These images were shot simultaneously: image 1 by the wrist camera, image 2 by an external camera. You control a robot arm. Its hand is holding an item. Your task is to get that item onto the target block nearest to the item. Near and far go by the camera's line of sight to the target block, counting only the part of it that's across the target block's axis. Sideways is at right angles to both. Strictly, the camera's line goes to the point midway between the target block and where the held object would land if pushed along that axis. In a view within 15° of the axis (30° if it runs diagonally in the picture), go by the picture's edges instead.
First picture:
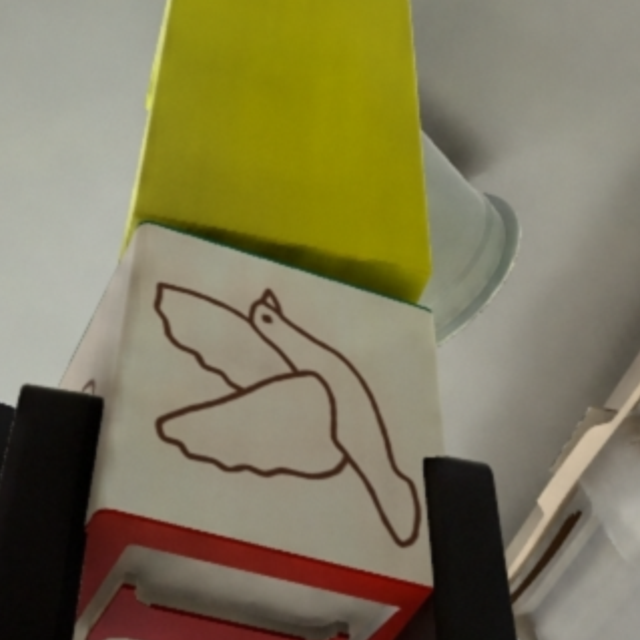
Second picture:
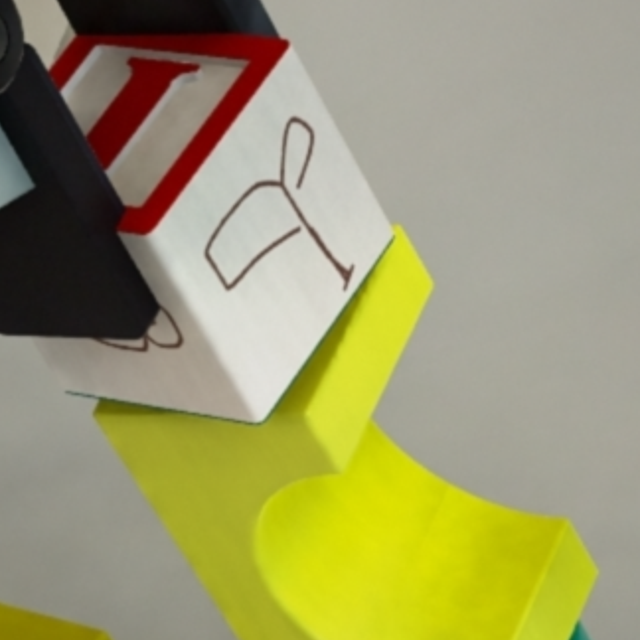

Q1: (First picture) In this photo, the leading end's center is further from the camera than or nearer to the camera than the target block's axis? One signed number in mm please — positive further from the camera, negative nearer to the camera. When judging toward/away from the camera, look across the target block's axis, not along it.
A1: -0.4

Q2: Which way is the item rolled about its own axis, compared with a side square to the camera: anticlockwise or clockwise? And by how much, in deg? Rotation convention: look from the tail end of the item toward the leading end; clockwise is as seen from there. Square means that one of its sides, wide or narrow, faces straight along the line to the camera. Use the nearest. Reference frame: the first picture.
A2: Clockwise, 19.6°

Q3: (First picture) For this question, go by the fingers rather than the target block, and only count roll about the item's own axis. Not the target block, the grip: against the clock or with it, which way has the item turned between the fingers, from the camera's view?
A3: with

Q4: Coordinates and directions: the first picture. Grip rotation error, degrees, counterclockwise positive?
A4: -7.3°

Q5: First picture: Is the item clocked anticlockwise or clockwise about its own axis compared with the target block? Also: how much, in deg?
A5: Clockwise, 9.5°

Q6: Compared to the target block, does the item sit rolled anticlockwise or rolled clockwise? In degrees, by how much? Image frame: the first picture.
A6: Clockwise, 9.5°

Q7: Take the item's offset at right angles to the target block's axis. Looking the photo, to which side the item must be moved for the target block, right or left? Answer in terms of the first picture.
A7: Right

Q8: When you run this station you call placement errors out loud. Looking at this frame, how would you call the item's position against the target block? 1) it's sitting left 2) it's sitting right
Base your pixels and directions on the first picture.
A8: 1

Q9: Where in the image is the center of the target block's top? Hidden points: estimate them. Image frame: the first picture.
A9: (252, 342)

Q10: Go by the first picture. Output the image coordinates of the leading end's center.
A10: (234, 358)

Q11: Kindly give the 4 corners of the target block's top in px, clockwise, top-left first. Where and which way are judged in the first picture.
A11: (132, 214), (437, 273), (350, 447), (89, 403)

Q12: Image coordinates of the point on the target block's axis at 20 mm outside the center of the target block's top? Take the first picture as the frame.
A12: (242, 513)

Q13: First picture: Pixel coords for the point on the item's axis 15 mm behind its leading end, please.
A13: (226, 486)

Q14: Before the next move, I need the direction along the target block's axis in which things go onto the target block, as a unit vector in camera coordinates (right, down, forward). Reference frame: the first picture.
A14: [0.02, -0.69, 0.72]

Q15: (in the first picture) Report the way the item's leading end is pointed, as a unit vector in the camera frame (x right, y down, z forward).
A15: [0.02, -0.70, 0.72]

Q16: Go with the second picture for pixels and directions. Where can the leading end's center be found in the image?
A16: (229, 313)

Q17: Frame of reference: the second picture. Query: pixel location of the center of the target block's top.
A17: (245, 317)

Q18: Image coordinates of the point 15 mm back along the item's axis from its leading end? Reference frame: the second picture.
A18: (174, 219)

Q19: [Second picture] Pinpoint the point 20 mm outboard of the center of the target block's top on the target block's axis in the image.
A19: (170, 192)

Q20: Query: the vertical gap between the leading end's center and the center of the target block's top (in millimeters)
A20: 2.5 mm

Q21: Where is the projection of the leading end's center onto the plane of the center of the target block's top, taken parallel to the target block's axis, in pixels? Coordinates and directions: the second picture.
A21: (238, 328)

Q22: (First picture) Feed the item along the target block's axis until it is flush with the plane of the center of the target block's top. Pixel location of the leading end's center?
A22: (235, 339)

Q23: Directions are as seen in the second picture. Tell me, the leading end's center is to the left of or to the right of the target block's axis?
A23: Left

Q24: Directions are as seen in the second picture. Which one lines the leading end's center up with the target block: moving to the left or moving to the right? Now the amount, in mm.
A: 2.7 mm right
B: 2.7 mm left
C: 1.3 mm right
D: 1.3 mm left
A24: C
